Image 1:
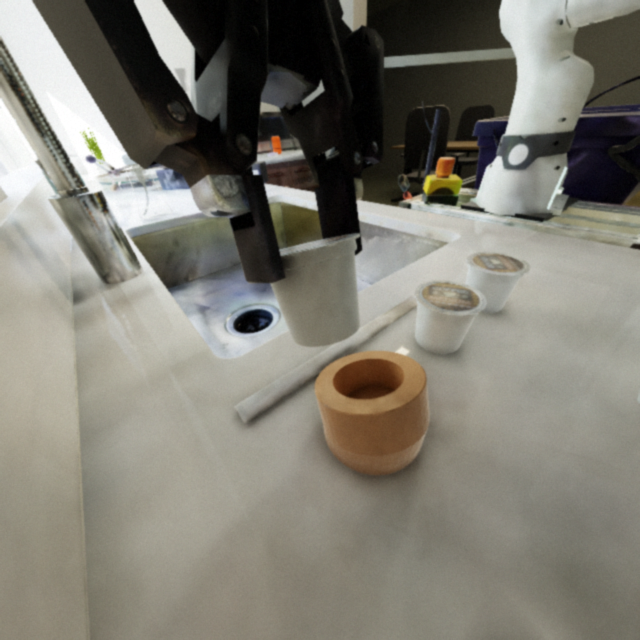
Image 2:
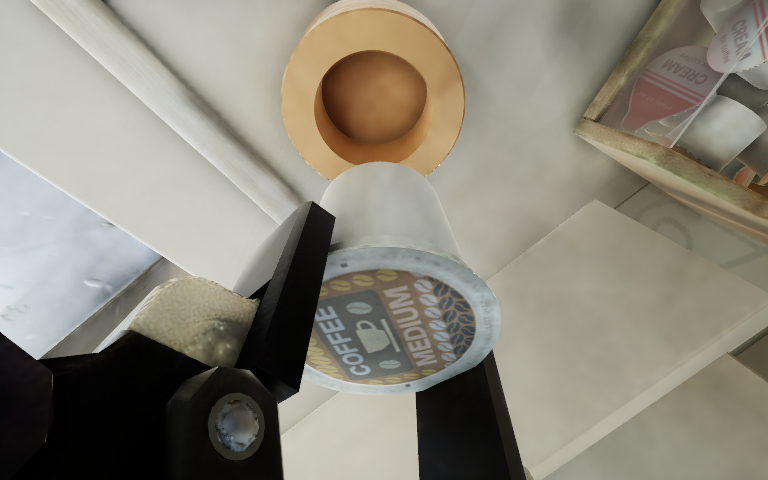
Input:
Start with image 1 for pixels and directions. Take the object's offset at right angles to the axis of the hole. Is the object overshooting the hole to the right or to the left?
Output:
left

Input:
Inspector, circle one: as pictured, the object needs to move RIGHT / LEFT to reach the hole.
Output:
Right

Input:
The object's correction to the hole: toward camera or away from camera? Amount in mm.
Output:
Away from camera, 3.9 mm.

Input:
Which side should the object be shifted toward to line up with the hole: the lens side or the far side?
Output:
the far side
